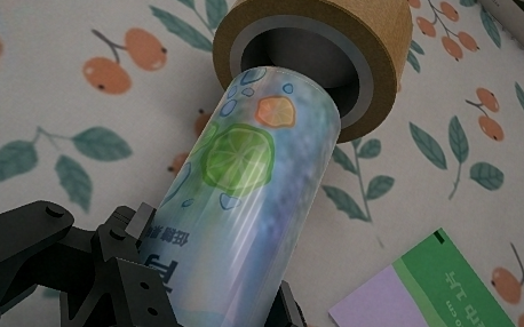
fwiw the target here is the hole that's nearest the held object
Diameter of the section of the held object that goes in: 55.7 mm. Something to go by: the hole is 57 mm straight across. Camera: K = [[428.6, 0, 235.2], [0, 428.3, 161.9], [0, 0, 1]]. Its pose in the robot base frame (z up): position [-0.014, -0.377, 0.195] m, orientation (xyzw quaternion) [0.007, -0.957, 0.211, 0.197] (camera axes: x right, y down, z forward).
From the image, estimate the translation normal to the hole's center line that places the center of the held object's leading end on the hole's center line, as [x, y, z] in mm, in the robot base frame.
[1.9, -1.0, 8.9]
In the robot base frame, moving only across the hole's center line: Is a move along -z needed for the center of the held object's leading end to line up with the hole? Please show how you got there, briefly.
Move right ≈ -0.2 mm, along [-0.85, 0.48, 0.21]
Move farther from the camera ≈ -9.2 mm, along [-0.18, 0.10, -0.98]
z: -0.2 × 0.21 + -9.2 × -0.98 = 9.0 mm
Answer: no
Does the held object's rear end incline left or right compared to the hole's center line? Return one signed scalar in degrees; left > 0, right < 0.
0
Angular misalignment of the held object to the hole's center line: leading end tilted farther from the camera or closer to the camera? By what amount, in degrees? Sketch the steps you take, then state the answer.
If it were straight, the held object would be seen about 48° from end-on
It's seen about 54° from end-on
Its rear end leans 54 - 48 = 6° farther from the camera, so its leading end points closer to the camera
Answer: 6 degrees closer
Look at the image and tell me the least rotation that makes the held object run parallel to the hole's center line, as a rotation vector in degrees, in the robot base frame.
[5, -3, -1]
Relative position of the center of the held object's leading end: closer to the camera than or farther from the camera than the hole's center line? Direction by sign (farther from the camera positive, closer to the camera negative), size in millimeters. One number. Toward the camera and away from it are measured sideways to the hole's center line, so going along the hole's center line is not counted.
9.2
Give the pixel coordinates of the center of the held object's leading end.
(286, 104)
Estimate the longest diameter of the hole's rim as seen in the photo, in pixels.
124
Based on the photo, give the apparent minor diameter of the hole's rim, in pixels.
91
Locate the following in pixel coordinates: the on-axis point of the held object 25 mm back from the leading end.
(266, 145)
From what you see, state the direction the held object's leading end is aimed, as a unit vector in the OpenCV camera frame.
[0.41, -0.80, 0.44]
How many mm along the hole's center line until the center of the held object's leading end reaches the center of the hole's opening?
7.5 mm
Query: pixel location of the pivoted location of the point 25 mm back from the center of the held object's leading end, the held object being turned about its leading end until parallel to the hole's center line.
(268, 142)
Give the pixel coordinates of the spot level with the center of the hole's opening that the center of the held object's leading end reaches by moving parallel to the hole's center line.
(291, 93)
